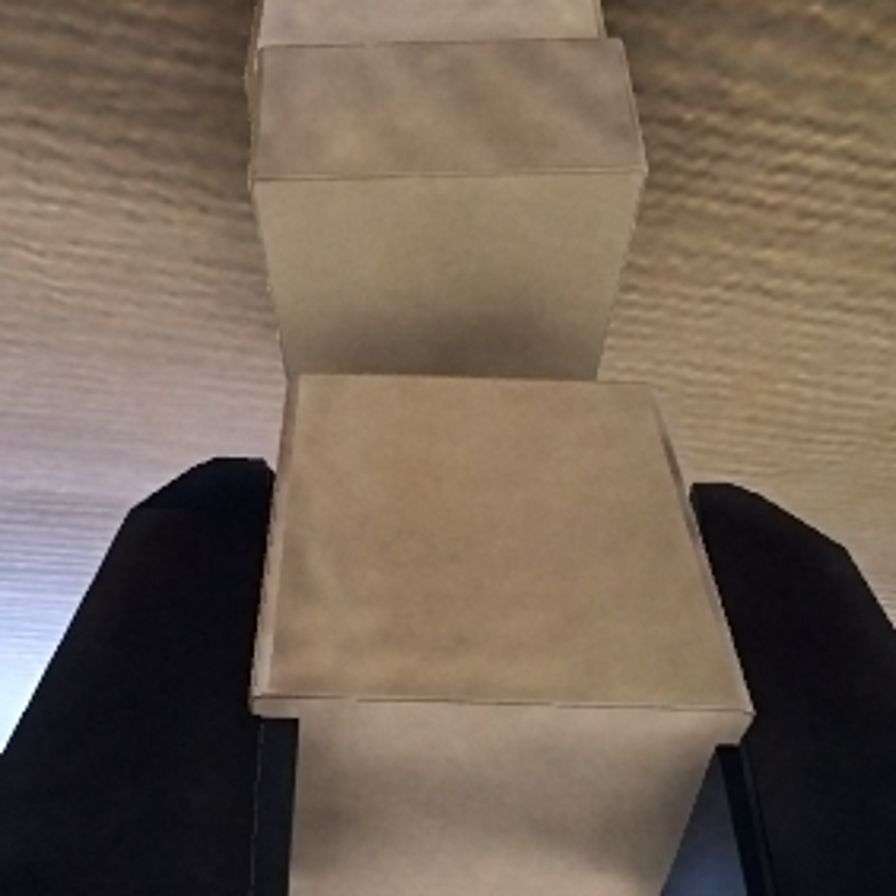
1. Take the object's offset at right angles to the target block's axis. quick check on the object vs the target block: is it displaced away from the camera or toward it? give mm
toward the camera, 2 mm

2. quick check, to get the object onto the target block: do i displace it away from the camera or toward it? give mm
away from the camera, 2 mm

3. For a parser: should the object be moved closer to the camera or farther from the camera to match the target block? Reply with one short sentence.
It should be moved farther from the camera.

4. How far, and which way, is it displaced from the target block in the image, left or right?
1 mm right

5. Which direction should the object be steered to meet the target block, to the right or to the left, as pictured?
It should be steered to the left.

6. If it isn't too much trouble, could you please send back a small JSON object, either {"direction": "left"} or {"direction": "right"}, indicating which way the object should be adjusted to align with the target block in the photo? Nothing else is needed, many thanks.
{"direction": "left"}

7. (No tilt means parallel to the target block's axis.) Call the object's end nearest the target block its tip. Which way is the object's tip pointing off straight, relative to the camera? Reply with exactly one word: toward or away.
away

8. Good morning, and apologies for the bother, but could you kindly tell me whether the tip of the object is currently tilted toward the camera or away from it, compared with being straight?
Away

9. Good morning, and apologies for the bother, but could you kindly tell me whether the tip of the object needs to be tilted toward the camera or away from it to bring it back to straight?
Toward

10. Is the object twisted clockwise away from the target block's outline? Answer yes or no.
Yes
